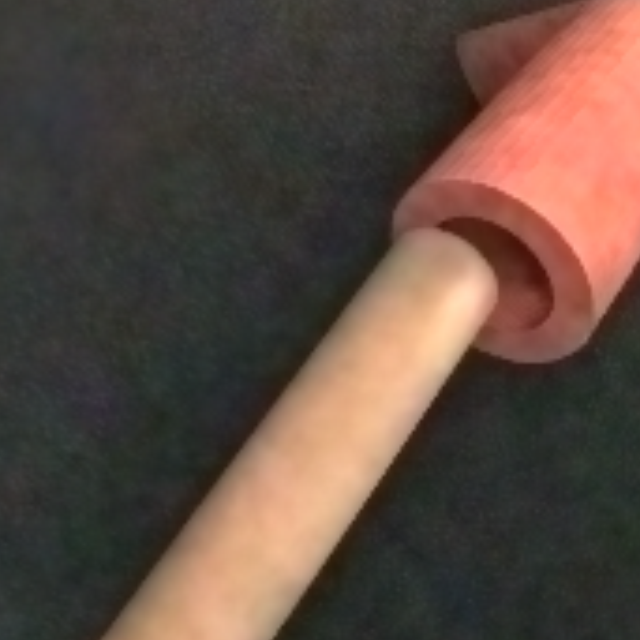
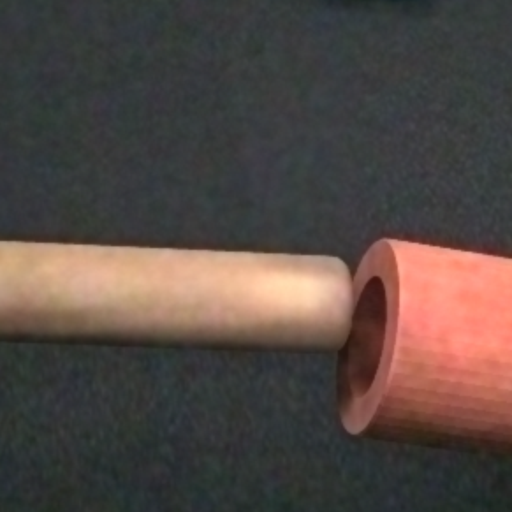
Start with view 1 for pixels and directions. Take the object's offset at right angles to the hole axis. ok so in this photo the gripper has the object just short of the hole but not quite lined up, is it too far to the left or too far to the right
too far to the left
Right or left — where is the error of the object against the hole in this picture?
Left
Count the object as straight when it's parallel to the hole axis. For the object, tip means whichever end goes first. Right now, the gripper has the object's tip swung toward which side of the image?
Left
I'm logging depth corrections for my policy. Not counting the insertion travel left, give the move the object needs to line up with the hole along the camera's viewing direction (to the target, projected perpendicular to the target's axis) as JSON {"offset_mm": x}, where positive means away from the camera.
{"offset_mm": 1.6}
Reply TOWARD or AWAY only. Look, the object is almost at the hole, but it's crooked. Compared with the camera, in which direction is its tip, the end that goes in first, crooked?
TOWARD
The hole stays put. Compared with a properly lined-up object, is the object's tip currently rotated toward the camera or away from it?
The tip is rotated 6° toward the camera.
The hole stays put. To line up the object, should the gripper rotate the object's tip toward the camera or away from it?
Rotate the tip 6° away from the camera.
